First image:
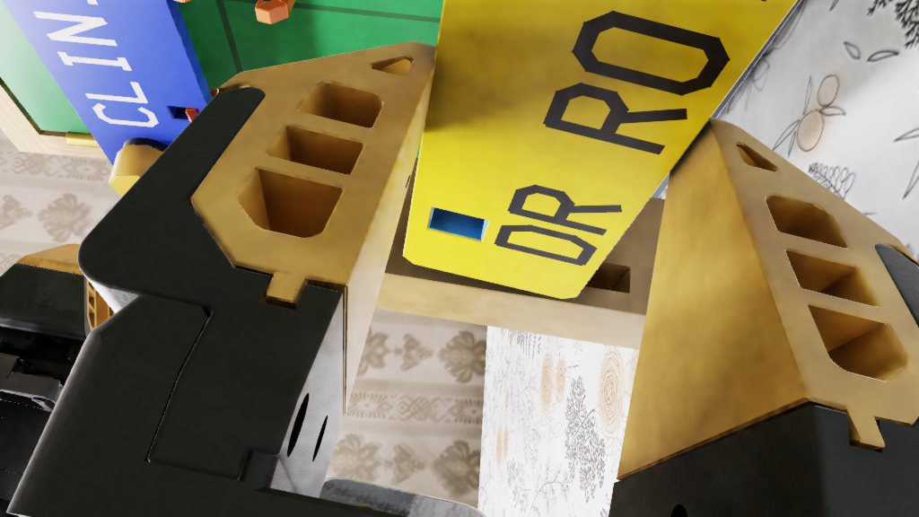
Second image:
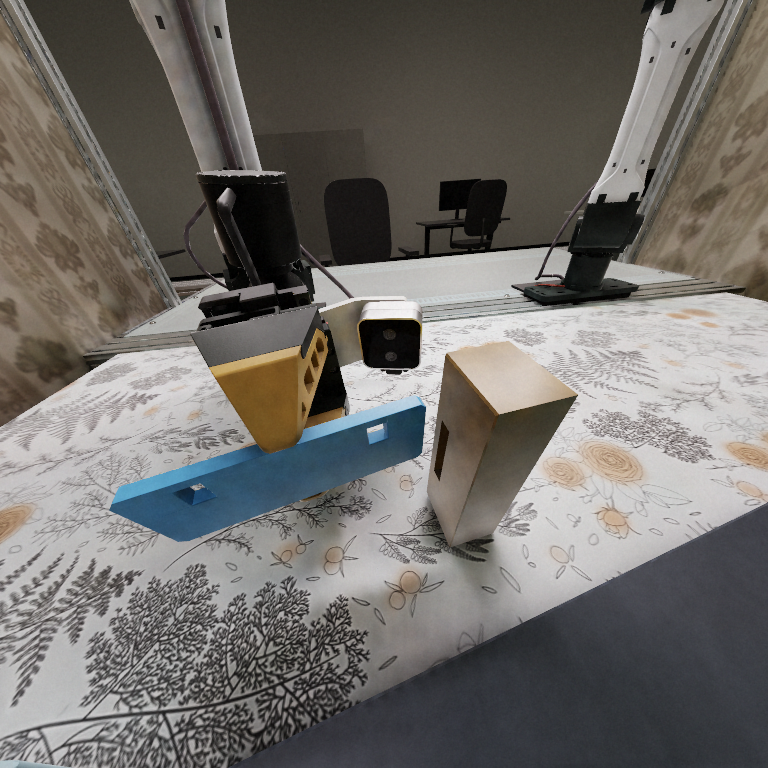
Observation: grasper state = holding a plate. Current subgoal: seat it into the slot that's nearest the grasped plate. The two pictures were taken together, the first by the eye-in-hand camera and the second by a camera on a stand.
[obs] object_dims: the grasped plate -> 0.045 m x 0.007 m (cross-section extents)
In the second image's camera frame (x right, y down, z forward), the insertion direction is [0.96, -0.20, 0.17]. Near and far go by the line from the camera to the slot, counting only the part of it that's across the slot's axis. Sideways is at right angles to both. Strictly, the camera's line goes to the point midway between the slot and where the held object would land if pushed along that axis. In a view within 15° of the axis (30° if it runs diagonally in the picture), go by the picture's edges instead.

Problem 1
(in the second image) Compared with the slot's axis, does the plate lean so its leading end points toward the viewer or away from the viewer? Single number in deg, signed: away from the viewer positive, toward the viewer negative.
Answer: 1
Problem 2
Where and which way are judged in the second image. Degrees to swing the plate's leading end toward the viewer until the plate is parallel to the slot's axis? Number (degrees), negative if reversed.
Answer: 1
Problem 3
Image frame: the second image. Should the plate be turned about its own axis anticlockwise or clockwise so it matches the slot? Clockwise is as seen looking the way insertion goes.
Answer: Anticlockwise
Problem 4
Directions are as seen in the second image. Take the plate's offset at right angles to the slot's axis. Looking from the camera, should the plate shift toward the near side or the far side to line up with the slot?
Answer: Far side
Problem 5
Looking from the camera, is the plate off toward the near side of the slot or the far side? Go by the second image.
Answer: Near side
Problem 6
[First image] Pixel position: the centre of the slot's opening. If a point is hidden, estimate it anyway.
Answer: (548, 266)
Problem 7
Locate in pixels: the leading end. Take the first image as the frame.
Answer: (490, 270)
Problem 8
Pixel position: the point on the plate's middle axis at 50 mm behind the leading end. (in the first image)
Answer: (538, 157)
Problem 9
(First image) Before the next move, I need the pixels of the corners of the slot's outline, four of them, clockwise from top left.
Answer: (467, 240), (630, 266), (629, 293), (463, 266)
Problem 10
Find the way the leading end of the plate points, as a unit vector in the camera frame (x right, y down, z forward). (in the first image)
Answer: [-0.15, 0.45, 0.88]
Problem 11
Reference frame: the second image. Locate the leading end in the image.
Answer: (421, 427)
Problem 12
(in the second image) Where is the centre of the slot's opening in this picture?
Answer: (440, 453)
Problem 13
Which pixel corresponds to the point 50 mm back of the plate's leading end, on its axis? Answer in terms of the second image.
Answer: (325, 459)
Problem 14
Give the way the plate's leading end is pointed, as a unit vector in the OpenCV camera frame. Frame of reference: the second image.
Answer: [0.94, -0.28, 0.21]
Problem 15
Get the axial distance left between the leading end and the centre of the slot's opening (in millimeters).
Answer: 9.1 mm
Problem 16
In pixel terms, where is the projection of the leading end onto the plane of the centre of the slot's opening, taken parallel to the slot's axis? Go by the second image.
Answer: (437, 423)
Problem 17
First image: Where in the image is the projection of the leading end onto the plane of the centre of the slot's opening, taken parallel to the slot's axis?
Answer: (485, 282)
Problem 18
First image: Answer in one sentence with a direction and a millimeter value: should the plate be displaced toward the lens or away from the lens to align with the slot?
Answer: It should be displaced 12.3 mm away from the lens.
